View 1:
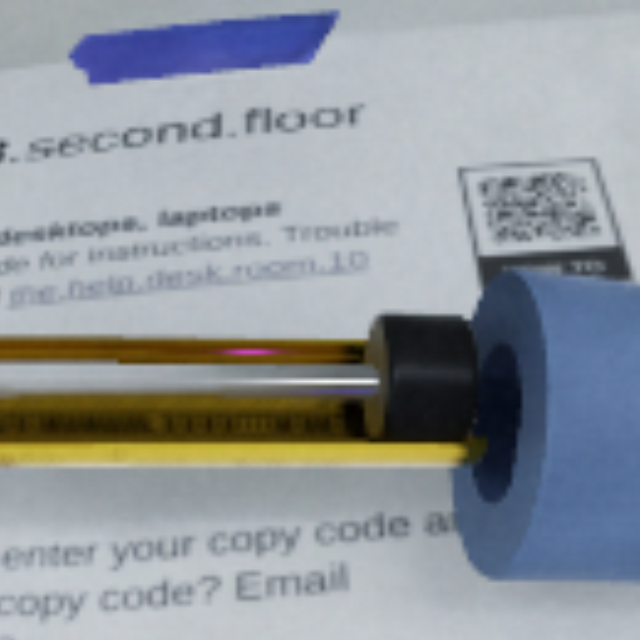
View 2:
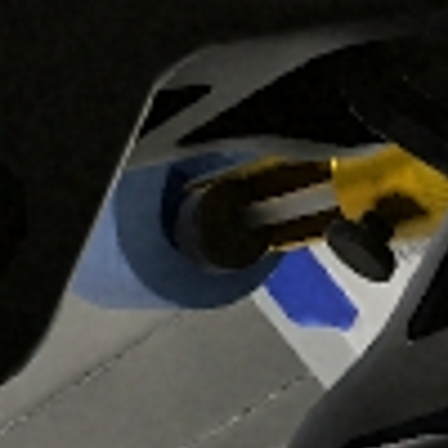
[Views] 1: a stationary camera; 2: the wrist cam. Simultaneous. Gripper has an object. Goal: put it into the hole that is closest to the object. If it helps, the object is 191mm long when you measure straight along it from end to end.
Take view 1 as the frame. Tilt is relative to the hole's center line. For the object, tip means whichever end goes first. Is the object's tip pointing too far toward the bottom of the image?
No
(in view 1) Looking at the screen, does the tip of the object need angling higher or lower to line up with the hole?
Lower
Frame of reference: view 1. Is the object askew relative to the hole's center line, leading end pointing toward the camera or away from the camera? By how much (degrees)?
1° toward
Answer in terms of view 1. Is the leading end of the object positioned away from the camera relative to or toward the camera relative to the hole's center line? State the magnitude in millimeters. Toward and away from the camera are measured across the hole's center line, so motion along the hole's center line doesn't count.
1 mm away
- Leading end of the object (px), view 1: [471, 391]
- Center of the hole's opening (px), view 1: [493, 423]
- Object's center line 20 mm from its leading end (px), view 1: [298, 388]
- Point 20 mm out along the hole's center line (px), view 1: [322, 412]
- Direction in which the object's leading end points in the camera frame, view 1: [0.96, 0.00, 0.29]
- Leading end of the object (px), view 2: [217, 223]
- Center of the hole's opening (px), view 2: [208, 203]
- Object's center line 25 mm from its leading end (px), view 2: [271, 208]
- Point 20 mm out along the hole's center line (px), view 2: [248, 197]
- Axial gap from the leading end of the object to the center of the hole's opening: 3 mm
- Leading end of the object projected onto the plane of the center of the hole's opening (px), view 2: [212, 224]
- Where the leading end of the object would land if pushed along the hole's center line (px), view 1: [493, 392]
